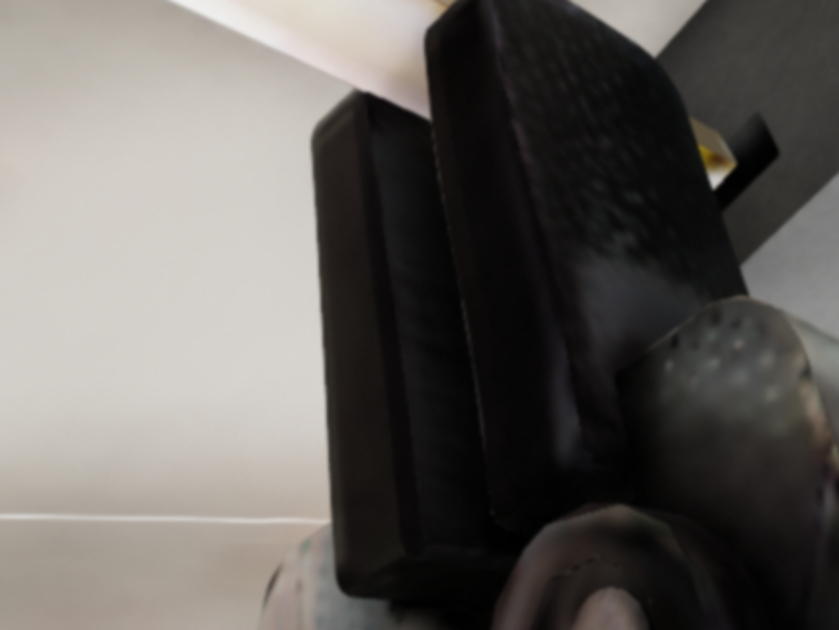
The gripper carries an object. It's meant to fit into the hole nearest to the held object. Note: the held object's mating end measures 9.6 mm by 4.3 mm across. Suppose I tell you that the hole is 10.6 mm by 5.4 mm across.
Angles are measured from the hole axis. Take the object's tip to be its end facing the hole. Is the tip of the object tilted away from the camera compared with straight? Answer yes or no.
yes
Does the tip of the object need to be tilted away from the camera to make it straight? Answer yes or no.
no
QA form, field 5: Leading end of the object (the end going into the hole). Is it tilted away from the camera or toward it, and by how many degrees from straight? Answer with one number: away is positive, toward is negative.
3.8°
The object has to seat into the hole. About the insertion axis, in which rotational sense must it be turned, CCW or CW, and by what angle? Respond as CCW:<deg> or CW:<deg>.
CW:7.6
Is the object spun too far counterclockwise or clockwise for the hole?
Counterclockwise
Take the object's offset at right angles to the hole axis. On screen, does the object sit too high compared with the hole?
No
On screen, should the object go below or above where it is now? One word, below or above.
above
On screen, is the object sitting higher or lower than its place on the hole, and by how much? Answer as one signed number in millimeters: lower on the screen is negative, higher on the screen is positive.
-2 mm
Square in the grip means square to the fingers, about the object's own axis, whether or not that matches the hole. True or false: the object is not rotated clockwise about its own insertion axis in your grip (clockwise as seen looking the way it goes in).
True
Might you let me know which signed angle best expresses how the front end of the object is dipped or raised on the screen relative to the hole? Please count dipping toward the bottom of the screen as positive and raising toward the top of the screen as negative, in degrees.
+9.5°
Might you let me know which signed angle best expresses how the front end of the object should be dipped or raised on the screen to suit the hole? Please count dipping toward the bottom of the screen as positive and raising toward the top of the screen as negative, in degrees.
-9.5°
